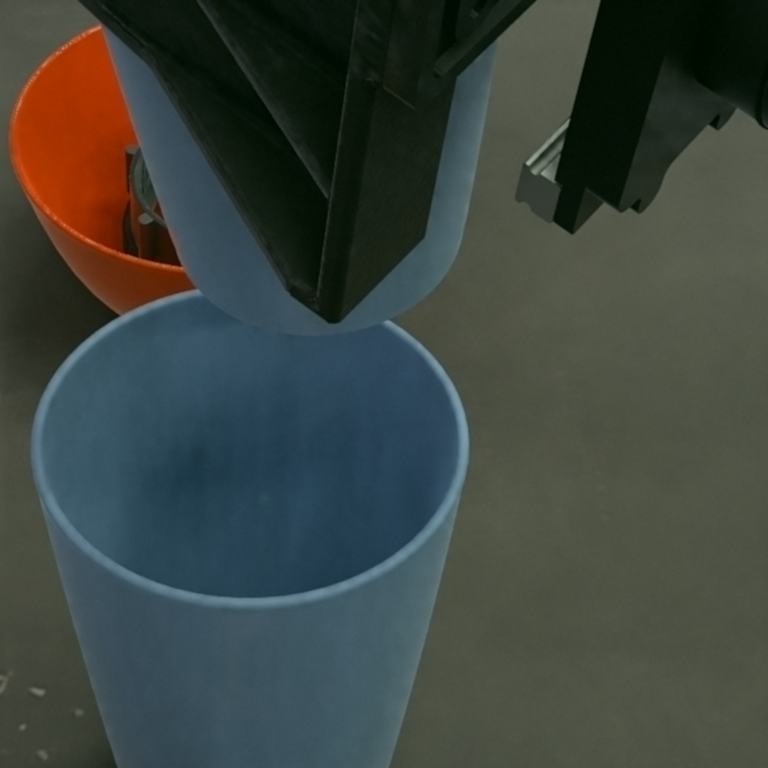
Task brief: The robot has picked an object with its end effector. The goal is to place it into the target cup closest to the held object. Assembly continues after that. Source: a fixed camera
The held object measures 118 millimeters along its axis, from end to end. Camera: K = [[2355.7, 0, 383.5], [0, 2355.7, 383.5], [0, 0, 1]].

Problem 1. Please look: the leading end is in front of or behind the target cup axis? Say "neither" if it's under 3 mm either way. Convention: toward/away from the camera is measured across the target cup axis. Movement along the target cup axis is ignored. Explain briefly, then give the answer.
Leading end at (318, 223), target cup at (250, 433)
Gap along the axis ≈ 38.5 mm
Pushed straight in, it lands at (316, 364)
Its miss has a component of 69.6 px away from the viewer
Scale that way ≈ 3.64 px/mm
Offset = 69.6 / 3.64 = 19.1 mm
Final answer: behind

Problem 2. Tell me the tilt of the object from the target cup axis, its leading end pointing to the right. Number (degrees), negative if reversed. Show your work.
Leading end at (318, 223)
10 mm back along its center line: (316, 188)
If it were straight, that would be at (319, 183)
The difference has a component of 3.2 px to the left
At about 5.34 px/mm, that's 3.2 / 5.34 = 0.6 mm
Its top leans asin(0.6 / 10) = 3° that way, so its leading end points to the right
Final answer: 3

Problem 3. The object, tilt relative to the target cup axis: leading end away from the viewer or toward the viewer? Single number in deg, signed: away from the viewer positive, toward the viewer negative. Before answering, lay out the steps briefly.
If it were straight, the object would be seen about 48° from end-on
It's seen about 41° from end-on
Its top leans 48 - 41 = 7° toward the viewer, so its leading end points away from the viewer
Final answer: 7

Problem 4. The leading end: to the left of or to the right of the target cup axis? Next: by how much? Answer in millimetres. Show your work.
Leading end at (318, 223), target cup at (250, 433)
Gap along the axis ≈ 38.5 mm
Pushed straight in, it lands at (316, 364)
Its miss has a component of 65.2 px to the right
Scale that way ≈ 5.02 px/mm
Offset = 65.2 / 5.02 = 13.0 mm
Final answer: right, 13.0 mm

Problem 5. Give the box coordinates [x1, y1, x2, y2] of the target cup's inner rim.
[45, 289, 454, 594]

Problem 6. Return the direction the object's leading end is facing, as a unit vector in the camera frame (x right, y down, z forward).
[0.02, 0.60, 0.80]

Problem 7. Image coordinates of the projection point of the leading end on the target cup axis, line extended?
(249, 292)
